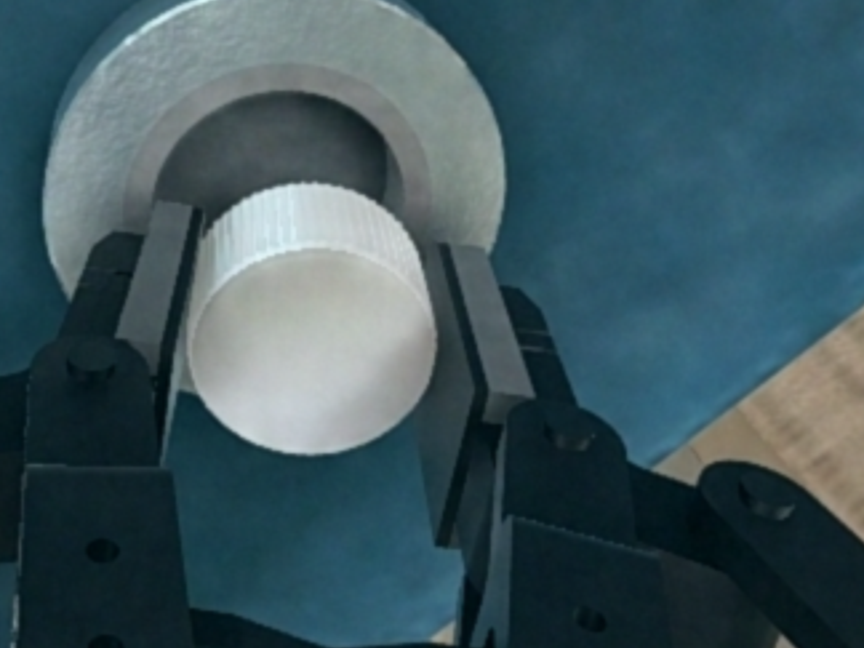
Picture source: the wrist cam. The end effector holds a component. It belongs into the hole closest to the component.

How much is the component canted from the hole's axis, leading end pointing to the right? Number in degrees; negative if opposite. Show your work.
Leading end at (305, 287)
10 mm back along its center line: (309, 325)
If it were straight, that would be at (317, 325)
The difference has a component of 7.4 px to the left
At about 7.57 px/mm, that's 7.4 / 7.57 = 1.0 mm
Its back end leans asin(1.0 / 10) = 6° that way, so its leading end points to the right
=> 6
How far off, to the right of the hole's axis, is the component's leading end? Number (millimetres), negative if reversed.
0.3
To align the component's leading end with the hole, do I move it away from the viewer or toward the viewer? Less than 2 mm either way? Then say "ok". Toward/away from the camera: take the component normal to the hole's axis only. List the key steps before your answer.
Leading end at (305, 287), hole at (279, 210)
Gap along the axis ≈ 6.0 mm
Pushed straight in, it lands at (298, 266)
Its miss has a component of 59.3 px away from the viewer
Scale that way ≈ 6.13 px/mm
Offset = 59.3 / 6.13 = 9.7 mm
=> toward
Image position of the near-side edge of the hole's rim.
(243, 97)
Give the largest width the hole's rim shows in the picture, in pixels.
255
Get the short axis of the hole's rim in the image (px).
227
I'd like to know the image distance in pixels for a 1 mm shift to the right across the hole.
7.0
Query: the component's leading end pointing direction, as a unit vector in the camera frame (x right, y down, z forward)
[0.00, -0.38, 0.93]
